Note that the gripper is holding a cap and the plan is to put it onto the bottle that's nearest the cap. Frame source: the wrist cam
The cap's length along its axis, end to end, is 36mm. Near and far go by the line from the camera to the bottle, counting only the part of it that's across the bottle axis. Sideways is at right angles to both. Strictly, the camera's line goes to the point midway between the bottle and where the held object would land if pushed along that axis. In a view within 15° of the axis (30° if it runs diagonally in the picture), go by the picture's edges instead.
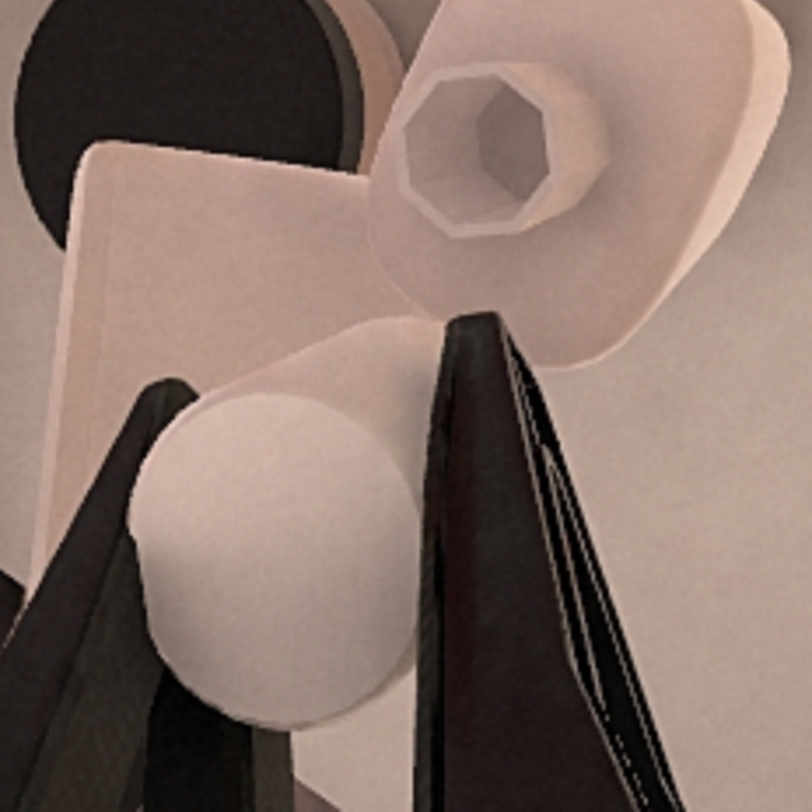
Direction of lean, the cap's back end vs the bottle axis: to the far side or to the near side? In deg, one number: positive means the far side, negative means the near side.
-4
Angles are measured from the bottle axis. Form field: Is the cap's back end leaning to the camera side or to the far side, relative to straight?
The back end leans 4° to the camera side.
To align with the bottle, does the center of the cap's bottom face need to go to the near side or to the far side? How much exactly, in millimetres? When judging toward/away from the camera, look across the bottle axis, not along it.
Near side, 14.9 mm
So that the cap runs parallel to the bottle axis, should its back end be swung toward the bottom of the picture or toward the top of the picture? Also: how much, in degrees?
Down, 1°
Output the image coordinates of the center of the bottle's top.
[475, 149]
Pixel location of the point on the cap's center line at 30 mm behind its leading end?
[301, 533]
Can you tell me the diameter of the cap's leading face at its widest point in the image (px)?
275 px
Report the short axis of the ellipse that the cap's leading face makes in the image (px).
250 px
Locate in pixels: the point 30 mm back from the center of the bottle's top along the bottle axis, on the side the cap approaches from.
[389, 165]
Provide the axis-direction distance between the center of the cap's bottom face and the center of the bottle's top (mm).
20.3 mm
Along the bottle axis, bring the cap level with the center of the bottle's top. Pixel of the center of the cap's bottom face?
[460, 404]
